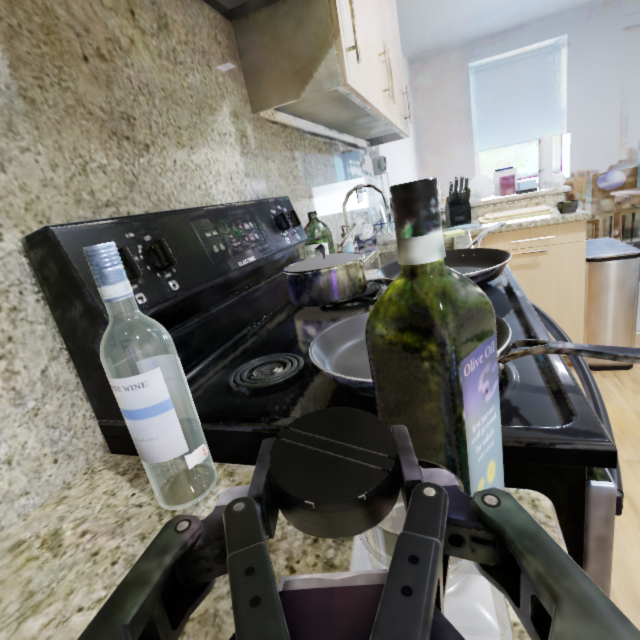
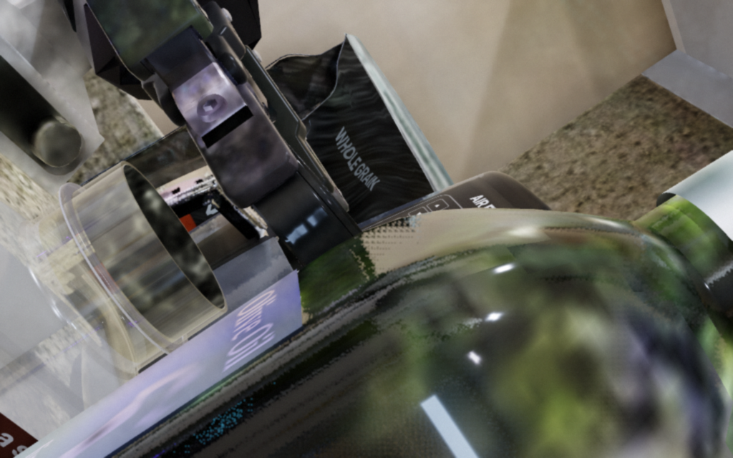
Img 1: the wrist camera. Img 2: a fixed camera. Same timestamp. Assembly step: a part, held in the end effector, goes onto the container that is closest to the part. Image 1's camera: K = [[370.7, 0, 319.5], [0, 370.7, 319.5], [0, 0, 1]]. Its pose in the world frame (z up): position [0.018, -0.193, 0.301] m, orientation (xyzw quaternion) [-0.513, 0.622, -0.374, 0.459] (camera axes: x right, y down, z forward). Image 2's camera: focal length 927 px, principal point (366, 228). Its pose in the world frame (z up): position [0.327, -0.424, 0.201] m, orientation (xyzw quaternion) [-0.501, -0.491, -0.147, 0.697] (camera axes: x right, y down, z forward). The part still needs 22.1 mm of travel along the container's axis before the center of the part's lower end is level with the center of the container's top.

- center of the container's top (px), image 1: (410, 493)
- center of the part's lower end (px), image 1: (337, 480)
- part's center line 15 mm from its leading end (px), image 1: (333, 455)
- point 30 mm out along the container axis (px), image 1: (403, 441)
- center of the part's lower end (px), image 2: (274, 228)
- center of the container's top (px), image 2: (175, 236)
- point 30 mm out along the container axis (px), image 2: (264, 177)
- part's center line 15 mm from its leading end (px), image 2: (310, 197)
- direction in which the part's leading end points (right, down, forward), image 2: [-0.76, 0.65, -0.05]
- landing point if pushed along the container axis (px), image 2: (215, 267)
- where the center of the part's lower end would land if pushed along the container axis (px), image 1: (345, 518)
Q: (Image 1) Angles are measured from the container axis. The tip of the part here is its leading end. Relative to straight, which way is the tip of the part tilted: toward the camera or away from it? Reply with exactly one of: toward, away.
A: away
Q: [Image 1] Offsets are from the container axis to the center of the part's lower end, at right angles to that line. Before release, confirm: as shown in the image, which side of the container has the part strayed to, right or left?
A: Left
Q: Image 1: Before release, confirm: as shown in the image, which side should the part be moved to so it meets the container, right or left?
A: Right
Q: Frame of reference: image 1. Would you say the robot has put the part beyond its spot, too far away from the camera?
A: No
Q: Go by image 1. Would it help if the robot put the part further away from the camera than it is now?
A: Yes
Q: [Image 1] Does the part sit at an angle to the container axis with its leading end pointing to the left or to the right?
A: left
